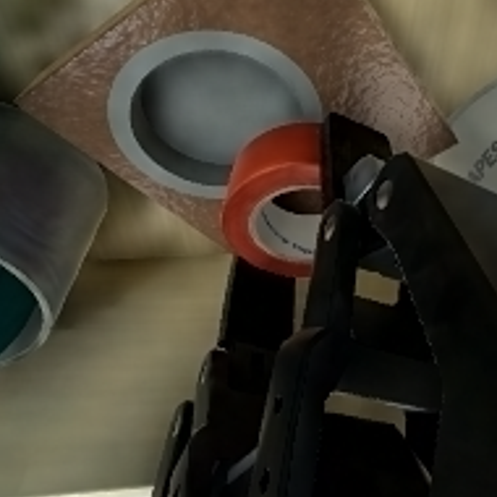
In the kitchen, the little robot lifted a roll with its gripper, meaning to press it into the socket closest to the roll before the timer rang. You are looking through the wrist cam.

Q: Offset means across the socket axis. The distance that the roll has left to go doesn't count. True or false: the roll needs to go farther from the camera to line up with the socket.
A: False
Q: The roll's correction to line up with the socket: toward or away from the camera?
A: Toward
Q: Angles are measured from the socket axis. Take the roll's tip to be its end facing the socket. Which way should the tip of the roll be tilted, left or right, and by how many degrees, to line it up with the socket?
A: Left, 4 degrees
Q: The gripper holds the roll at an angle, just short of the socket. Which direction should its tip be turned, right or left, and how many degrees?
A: Left, 4 degrees
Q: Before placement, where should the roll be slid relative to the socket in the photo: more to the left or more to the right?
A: It should be slid more to the left.
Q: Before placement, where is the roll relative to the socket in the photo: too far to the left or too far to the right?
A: It's too far to the right.
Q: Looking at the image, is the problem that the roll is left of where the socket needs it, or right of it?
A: It's right of it.
